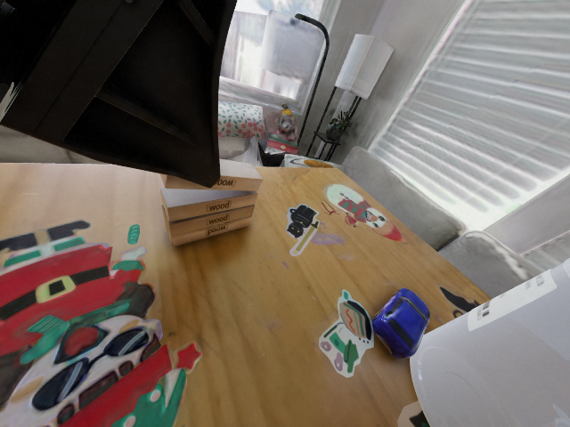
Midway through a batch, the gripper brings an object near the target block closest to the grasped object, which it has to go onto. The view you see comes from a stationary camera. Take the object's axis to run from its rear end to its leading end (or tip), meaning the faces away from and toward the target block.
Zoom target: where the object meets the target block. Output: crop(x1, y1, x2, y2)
crop(110, 130, 290, 310)
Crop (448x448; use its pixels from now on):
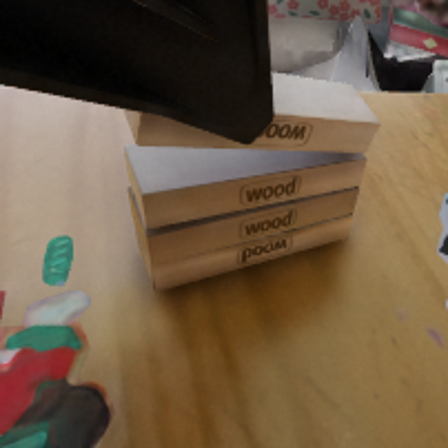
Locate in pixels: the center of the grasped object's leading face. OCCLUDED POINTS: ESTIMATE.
(259, 127)
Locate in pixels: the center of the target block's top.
(259, 152)
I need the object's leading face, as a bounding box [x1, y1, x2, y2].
[115, 91, 366, 153]
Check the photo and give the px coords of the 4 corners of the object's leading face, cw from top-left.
(115, 91), (338, 114), (366, 153), (135, 147)
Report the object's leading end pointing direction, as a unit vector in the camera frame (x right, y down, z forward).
[-0.49, 0.69, 0.53]
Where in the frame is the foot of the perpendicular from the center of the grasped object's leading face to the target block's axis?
(260, 127)
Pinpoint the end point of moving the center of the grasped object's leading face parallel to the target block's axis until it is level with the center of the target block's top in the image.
(258, 151)
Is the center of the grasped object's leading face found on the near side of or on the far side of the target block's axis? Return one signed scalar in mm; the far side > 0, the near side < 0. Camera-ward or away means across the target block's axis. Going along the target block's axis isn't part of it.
0.3
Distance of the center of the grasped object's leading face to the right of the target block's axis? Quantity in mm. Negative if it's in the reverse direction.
-0.4
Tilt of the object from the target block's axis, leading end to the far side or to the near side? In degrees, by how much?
1 degree to the near side
